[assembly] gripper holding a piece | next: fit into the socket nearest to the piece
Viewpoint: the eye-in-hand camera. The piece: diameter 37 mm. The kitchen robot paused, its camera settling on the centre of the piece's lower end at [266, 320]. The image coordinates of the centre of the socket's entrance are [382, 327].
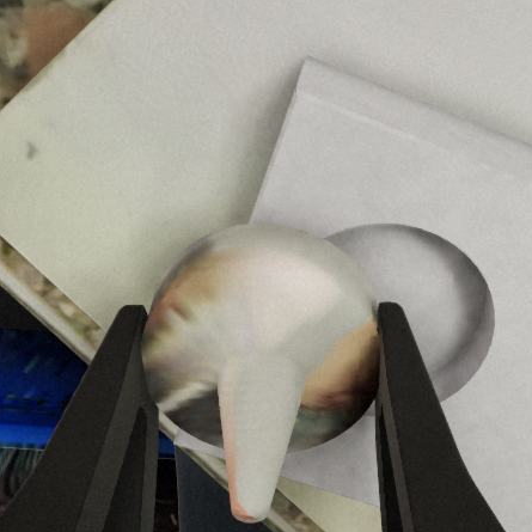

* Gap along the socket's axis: 3.9 mm
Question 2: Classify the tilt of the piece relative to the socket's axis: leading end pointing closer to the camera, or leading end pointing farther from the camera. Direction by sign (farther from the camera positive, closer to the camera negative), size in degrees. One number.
-5
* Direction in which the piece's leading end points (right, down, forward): [-0.03, -0.61, 0.79]
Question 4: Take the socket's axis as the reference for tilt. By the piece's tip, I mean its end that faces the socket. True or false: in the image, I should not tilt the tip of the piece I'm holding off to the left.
True
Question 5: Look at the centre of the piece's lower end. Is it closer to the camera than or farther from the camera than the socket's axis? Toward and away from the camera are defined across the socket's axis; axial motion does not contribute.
Closer
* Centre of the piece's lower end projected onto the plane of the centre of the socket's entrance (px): [269, 308]
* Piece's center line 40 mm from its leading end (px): [250, 505]
